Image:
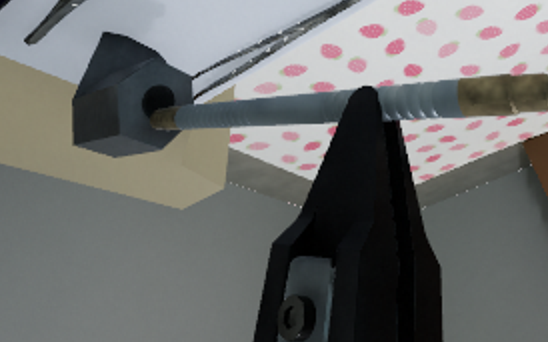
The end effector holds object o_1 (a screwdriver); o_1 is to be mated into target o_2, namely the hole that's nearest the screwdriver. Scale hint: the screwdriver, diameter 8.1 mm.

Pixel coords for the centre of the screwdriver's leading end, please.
(157, 119)
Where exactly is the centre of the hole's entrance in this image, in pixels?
(159, 102)
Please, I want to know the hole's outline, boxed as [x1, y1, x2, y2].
[141, 84, 175, 120]
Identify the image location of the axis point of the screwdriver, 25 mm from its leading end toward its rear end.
(197, 116)
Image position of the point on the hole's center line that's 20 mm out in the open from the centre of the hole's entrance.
(189, 93)
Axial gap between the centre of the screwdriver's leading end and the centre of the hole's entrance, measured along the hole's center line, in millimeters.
1.4 mm
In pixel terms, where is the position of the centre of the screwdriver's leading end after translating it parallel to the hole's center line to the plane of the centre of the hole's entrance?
(155, 119)
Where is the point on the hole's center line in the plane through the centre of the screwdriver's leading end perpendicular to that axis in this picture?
(161, 101)
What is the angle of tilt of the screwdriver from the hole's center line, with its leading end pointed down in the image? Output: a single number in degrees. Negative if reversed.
-5
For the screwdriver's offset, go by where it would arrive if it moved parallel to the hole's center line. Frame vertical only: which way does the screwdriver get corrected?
Toward the top
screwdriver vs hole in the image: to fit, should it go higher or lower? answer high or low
high
